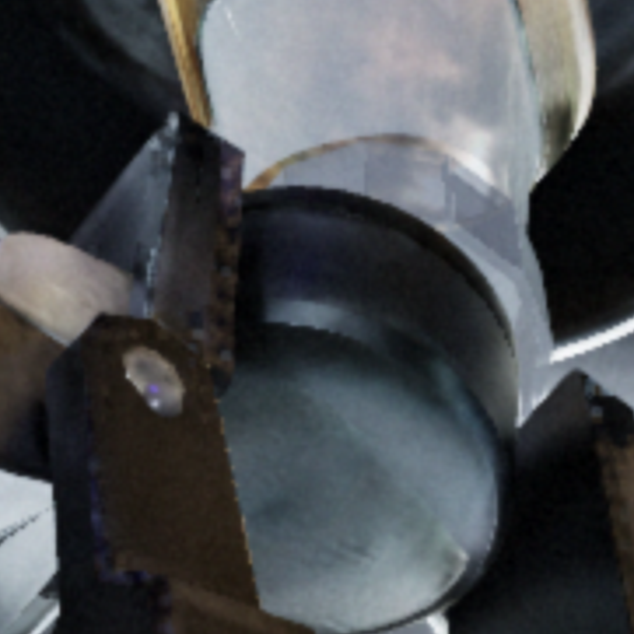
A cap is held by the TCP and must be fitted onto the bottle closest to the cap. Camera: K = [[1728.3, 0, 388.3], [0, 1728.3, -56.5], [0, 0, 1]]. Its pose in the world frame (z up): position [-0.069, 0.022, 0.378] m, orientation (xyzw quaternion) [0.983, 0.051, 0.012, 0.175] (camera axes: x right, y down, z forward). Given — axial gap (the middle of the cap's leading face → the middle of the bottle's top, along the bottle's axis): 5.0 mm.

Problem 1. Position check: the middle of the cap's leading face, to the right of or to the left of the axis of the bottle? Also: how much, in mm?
left, 5.7 mm

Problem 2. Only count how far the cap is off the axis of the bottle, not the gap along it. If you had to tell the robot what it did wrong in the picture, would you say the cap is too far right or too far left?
I'd say it's too far left.

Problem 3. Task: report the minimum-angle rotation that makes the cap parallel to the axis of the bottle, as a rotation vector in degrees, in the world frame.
[-6, 4, 0]

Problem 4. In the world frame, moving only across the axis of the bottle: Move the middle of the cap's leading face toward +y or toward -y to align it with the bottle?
-y

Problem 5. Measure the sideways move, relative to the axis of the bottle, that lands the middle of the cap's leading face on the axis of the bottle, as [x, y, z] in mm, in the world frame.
[6.0, -4.1, 0.0]

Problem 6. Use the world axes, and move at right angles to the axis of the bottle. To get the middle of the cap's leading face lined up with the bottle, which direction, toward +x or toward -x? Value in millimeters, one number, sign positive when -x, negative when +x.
-6.0

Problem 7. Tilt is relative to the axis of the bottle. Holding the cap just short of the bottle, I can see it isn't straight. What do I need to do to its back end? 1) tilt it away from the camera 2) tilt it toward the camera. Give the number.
2

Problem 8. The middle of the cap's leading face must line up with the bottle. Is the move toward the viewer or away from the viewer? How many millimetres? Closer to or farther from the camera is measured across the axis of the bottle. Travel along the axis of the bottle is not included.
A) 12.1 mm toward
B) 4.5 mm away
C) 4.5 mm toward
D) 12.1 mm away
B

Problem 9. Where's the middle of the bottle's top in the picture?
[381, 361]

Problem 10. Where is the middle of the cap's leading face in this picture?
[324, 350]

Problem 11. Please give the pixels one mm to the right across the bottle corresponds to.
9.9

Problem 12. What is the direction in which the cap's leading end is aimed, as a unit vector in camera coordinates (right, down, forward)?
[0.08, -0.44, 0.89]

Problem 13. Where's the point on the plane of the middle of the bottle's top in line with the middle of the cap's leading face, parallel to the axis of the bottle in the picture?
[325, 321]

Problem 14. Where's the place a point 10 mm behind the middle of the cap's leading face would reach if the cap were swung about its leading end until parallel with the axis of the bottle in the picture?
[321, 411]

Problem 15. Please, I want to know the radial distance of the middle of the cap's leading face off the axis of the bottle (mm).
7.3 mm
